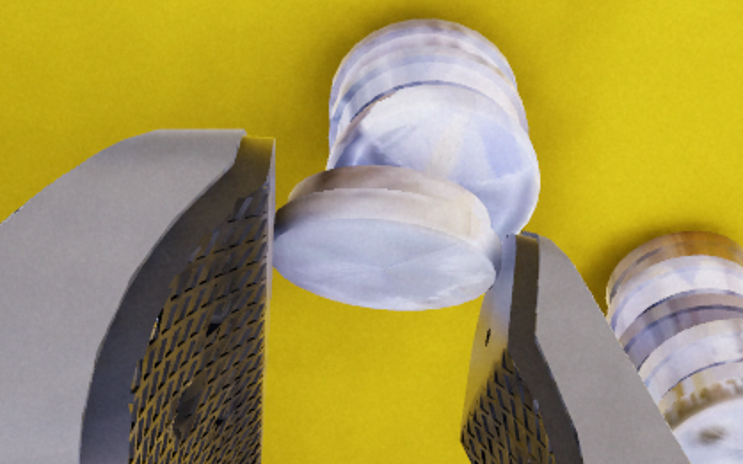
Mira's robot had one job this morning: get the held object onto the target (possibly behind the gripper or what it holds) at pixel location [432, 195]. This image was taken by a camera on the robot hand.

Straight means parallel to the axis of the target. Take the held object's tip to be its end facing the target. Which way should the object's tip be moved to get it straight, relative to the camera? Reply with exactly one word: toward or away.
away

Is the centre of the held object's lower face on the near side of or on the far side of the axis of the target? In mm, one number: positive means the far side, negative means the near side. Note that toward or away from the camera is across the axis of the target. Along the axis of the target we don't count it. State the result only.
-1.0

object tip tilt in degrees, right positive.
6

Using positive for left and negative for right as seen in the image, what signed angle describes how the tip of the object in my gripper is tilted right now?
-6°
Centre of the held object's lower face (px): [388, 216]
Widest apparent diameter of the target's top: 217 px
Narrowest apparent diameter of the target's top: 170 px
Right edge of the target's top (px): [541, 192]
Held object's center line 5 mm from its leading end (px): [383, 256]
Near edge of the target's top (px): [432, 102]
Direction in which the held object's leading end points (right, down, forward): [0.08, -0.85, 0.53]
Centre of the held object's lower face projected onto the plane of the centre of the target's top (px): [388, 189]
